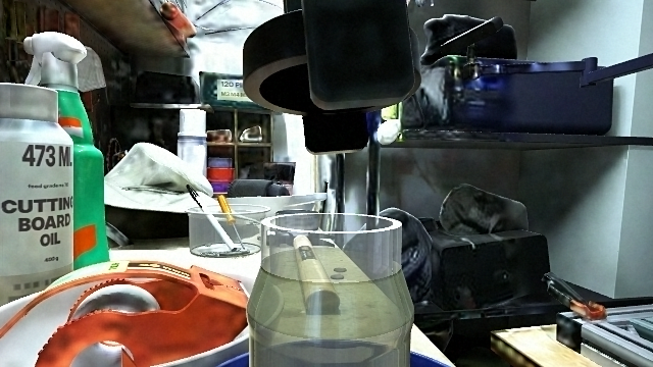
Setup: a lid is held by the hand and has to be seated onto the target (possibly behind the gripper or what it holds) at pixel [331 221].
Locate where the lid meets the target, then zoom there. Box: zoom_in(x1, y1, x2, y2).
zoom_in(180, 0, 480, 300)
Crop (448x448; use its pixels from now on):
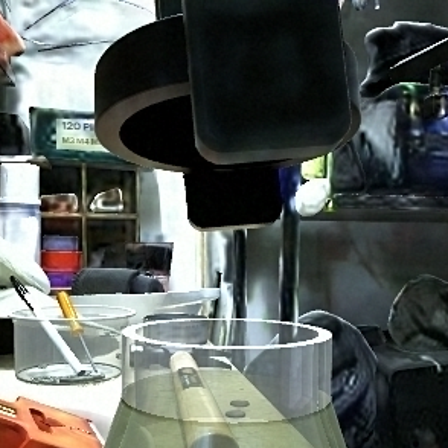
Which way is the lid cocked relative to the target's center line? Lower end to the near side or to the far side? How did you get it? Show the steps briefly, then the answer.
Lower end at (227, 137)
10 mm back along its center line: (225, 87)
If it were straight, that would be at (228, 84)
The difference has a component of 2.4 px to the far side
At about 1.49 px/mm, that's 2.4 / 1.49 = 1.6 mm
Its top leans asin(1.6 / 10) = 9° that way, so its lower end points to the near side
So: near side
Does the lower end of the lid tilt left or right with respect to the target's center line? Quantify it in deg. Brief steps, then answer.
Lower end at (227, 137)
10 mm back along its center line: (225, 87)
If it were straight, that would be at (228, 84)
The difference has a component of 2.5 px left
At about 5.21 px/mm, that's 2.5 / 5.21 = 0.5 mm
Its top leans asin(0.5 / 10) = 3° that way, so its lower end points right
So: 3 degrees right
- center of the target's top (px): (226, 330)
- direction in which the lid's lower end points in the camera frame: [0.03, 0.99, -0.12]
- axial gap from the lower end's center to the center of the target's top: 37.3 mm
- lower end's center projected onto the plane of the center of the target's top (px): (224, 330)
